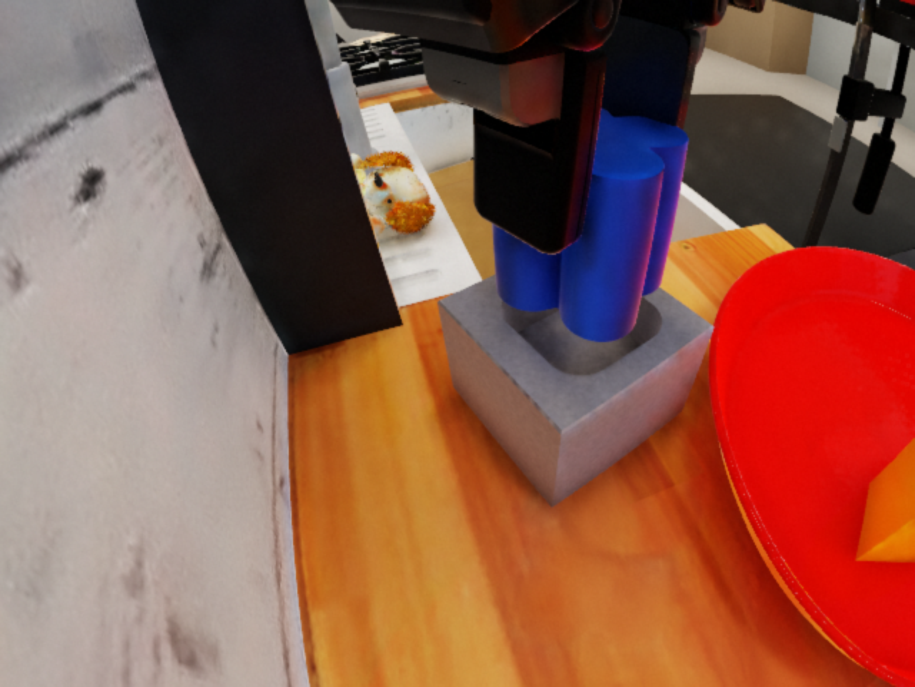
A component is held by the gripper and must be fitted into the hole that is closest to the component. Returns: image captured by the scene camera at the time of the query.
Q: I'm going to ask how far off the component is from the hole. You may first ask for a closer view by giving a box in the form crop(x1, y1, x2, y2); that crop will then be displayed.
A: crop(430, 170, 750, 490)
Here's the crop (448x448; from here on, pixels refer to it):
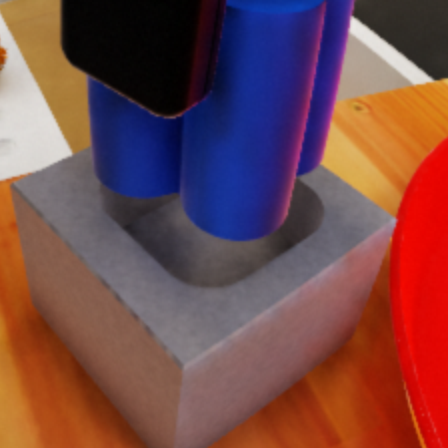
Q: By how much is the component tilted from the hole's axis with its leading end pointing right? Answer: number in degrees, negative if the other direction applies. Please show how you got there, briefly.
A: Leading end at (211, 154)
20 mm back along its center line: (219, 57)
If it were straight, that would be at (217, 55)
The difference has a component of 1.8 px right
At about 6.23 px/mm, that's 1.8 / 6.23 = 0.3 mm
Its top leans asin(0.3 / 20) = 1° that way, so its leading end points left
Final answer: -1
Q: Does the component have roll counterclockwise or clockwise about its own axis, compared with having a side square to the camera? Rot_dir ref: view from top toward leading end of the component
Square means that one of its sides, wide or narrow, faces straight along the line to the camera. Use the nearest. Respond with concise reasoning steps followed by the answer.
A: Across its leading end, its midline runs from (127, 122) to (303, 191)
Square to the camera, that would run from (113, 144) to (310, 165)
So it's rolled about 24° clockwise
Final answer: Clockwise
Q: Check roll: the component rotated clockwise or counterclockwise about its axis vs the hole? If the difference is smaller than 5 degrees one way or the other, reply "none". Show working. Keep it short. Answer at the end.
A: Across its leading end, its midline runs from (127, 122) to (303, 191)
Matched to the hole, that would run from (149, 107) to (283, 211)
So it's rolled about 21° counterclockwise
Final answer: Counterclockwise
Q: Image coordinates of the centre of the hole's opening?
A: (211, 199)
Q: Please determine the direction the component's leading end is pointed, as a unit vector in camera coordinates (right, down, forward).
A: [0.10, 0.68, 0.72]
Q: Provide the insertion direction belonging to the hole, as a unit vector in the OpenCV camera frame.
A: [0.11, 0.70, 0.71]
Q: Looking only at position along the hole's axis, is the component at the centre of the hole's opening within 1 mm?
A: No
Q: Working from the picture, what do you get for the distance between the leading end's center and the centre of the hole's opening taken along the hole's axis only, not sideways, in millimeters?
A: 11.1
